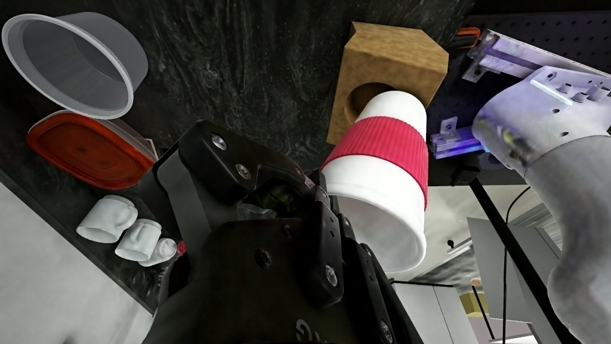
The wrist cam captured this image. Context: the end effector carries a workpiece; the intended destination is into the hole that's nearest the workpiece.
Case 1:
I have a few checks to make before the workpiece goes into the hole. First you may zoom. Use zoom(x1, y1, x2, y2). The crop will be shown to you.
zoom(250, 40, 490, 280)
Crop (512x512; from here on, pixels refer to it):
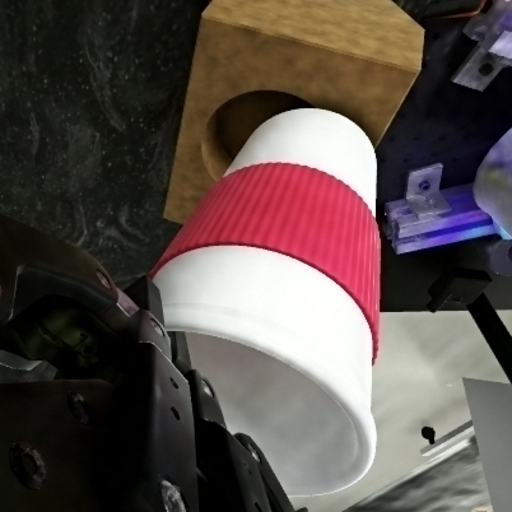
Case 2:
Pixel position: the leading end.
x=305, y=167
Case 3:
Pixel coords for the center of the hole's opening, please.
x=265, y=153
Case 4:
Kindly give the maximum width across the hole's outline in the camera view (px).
136
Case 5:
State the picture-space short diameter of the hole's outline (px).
116
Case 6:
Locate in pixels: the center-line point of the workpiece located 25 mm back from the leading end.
x=296, y=193
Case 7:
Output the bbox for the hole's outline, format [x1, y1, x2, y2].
[201, 90, 336, 207]
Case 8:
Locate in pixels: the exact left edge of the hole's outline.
x=202, y=135
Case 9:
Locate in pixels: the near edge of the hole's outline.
x=285, y=92
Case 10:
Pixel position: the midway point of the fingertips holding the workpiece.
x=141, y=314
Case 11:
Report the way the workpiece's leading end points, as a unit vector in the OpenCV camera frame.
[0.42, -0.66, 0.63]
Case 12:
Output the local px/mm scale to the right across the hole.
1.8
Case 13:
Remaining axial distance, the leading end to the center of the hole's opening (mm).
7.7 mm
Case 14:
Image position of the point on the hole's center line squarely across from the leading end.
x=262, y=161
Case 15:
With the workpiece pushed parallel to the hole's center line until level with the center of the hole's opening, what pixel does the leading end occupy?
x=307, y=159
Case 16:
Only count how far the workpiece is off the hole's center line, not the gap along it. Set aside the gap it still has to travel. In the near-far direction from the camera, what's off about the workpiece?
It's too near the camera.
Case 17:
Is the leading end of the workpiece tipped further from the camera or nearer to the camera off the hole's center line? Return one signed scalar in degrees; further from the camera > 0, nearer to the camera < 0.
3
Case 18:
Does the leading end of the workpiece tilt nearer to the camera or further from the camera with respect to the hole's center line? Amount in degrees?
3 deg further
